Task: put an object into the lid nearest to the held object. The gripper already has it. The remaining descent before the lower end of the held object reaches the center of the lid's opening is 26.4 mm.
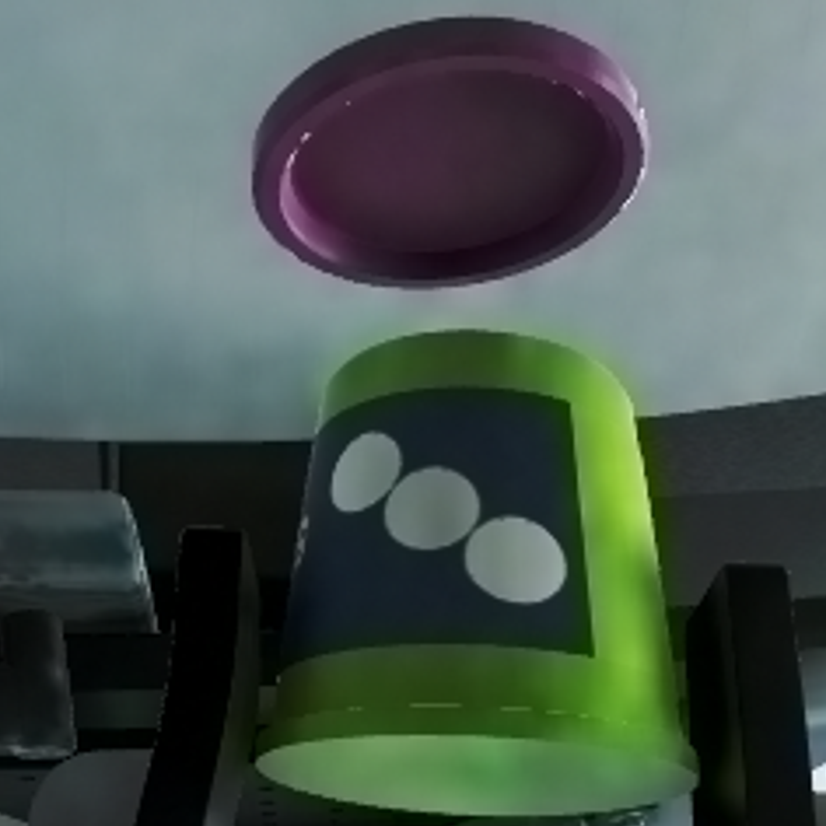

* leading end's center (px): (476, 404)
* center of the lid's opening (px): (453, 187)
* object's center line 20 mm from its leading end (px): (470, 556)
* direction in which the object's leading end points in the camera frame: [0.04, -0.89, 0.45]
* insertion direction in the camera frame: [-0.10, -0.89, 0.44]
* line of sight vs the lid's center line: 52 degrees
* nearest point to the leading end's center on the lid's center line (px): (476, 365)
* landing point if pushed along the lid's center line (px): (455, 231)
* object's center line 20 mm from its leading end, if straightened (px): (495, 556)
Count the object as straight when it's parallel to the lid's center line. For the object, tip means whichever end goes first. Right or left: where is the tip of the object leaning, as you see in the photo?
right
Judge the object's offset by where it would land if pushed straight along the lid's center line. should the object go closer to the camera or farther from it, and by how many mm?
closer to the camera, 9.5 mm
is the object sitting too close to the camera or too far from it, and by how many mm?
too far from the camera, 9.5 mm
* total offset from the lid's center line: 9.5 mm
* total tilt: 8 degrees
